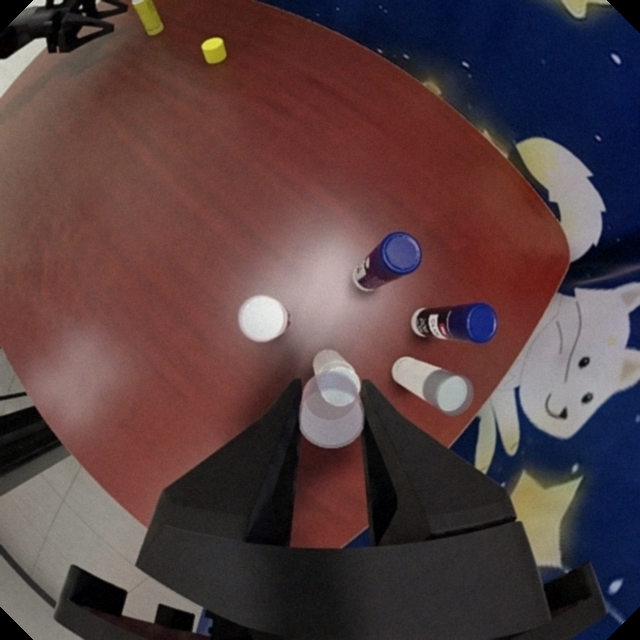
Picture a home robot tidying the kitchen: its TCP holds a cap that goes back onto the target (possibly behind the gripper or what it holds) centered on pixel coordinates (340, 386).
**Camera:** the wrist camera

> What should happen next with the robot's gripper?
Swing the cap's tail end 4° to the right and 6° toward the top of the picture, pivoting on its leading end. Move the cap 8 mm to the right and 2 mm toward the bottom of the picture. Then slide it straight on.
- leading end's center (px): (330, 397)
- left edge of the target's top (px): (320, 387)
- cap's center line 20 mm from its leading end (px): (331, 415)
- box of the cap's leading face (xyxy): [302, 370, 358, 422]
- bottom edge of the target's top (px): (340, 406)
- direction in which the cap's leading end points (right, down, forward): [0.02, -0.10, 1.00]
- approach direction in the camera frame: [-0.05, 0.00, 1.00]
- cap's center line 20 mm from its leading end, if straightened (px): (335, 410)
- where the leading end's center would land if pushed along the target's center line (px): (325, 383)
